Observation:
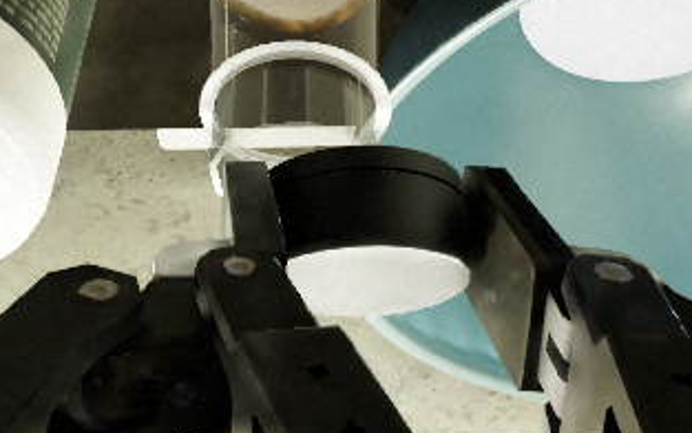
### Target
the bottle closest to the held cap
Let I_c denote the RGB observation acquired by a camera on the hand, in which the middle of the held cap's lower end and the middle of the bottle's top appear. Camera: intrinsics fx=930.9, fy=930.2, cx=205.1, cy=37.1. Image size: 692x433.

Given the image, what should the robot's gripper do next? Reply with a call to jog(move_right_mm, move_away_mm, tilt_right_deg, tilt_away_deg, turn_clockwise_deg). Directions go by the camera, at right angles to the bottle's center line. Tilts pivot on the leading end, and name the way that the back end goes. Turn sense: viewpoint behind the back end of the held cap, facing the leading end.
jog(-11.6, 3.1, -3, -11, 0)
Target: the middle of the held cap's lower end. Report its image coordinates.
(355, 190)
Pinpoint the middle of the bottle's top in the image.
(293, 175)
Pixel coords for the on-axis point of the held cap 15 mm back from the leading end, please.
(363, 268)
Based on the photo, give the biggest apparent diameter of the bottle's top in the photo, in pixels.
169 px
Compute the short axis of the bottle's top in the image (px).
103 px
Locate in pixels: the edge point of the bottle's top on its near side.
(290, 120)
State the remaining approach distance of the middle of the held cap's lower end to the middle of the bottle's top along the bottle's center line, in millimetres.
5.8 mm
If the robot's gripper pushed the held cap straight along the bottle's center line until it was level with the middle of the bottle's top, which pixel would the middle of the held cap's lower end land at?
(354, 165)
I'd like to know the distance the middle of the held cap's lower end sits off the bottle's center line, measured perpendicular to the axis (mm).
12.0 mm
